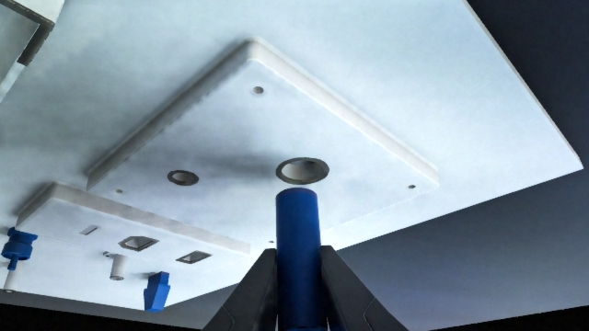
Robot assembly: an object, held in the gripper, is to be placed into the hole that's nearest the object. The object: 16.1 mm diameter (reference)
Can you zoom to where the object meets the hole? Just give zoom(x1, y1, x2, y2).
zoom(170, 81, 420, 331)
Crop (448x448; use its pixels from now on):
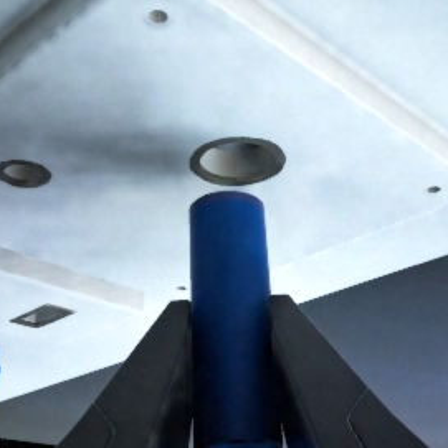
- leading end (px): (226, 207)
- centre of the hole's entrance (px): (237, 162)
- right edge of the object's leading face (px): (264, 205)
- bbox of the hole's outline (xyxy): [200, 142, 275, 180]
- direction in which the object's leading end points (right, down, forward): [-0.04, -0.84, 0.53]
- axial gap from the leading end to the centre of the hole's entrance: 13.0 mm
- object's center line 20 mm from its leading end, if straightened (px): (229, 296)
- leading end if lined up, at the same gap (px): (239, 213)
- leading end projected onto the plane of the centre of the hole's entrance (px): (224, 155)

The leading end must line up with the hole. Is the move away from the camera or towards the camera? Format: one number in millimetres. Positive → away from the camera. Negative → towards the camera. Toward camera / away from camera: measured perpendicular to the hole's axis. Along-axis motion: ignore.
3.1

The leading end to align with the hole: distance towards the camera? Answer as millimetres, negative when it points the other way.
-3.1

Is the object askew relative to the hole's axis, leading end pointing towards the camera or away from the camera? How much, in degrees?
1° away
